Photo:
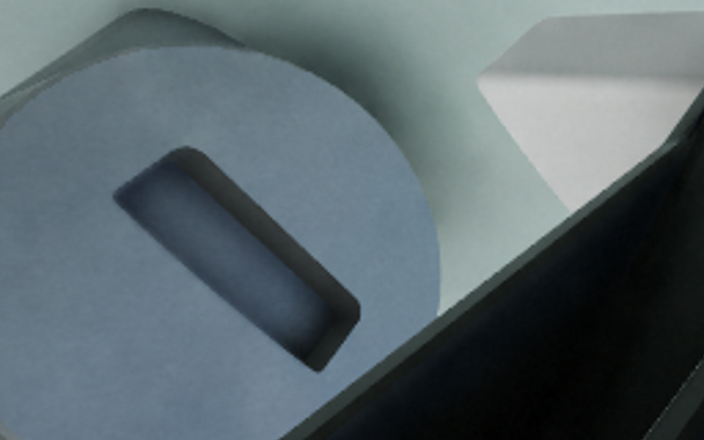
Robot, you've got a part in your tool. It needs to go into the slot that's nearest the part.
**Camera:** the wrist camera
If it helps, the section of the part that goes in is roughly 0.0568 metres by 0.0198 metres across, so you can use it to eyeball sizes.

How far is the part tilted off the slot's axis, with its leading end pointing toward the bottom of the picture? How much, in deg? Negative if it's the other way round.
-15

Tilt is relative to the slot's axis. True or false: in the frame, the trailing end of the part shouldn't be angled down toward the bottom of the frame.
True

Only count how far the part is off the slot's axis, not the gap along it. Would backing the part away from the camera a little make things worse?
No

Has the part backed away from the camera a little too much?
No

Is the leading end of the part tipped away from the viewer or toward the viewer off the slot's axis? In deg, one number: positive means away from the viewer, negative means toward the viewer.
+15

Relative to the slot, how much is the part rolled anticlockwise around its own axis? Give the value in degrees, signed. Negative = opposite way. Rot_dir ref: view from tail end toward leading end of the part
+5

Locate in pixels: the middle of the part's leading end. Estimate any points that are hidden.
(588, 163)

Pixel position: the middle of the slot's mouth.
(253, 261)

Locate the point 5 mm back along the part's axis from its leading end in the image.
(607, 165)

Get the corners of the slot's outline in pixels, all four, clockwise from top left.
(104, 198), (186, 136), (369, 310), (316, 378)

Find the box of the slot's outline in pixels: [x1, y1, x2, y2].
[104, 136, 369, 378]

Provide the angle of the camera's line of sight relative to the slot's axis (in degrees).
34 degrees

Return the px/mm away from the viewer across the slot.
4.6

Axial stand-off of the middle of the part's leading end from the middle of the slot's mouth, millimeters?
97.2 mm

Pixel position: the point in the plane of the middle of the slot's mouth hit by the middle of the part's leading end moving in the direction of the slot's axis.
(234, 263)

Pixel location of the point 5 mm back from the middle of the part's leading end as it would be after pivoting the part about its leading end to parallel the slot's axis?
(610, 156)
